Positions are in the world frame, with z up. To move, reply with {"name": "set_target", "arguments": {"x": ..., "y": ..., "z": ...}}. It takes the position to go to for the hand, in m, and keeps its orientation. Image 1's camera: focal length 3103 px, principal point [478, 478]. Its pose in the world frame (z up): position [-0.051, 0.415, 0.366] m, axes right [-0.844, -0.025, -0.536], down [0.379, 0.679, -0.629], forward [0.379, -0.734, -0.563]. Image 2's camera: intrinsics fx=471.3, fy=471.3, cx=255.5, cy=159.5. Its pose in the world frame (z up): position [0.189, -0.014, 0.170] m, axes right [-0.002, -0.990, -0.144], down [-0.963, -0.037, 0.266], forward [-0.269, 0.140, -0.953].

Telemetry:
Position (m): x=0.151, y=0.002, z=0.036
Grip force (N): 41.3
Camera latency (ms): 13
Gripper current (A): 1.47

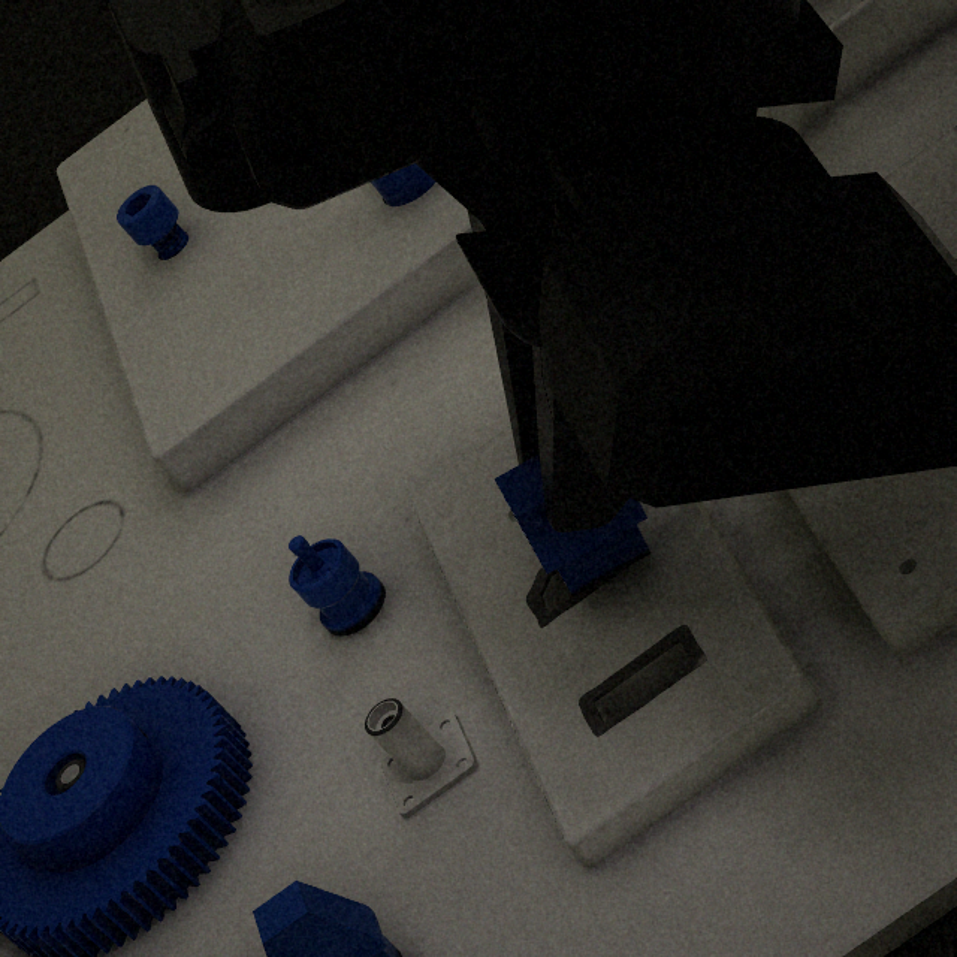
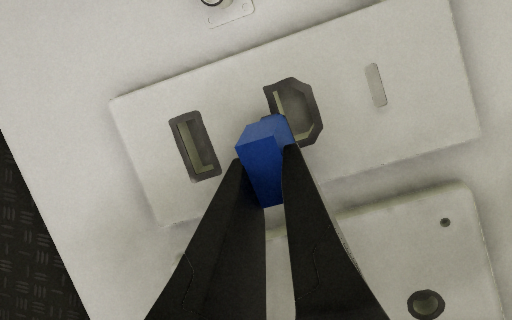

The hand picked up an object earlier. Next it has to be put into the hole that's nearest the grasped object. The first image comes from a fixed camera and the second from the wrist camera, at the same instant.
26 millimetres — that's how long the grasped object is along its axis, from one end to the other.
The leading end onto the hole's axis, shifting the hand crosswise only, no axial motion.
{"name": "set_target", "arguments": {"x": 0.158, "y": -0.002, "z": 0.036}}
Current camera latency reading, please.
13 ms
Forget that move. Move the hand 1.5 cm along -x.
{"name": "set_target", "arguments": {"x": 0.136, "y": 0.002, "z": 0.036}}
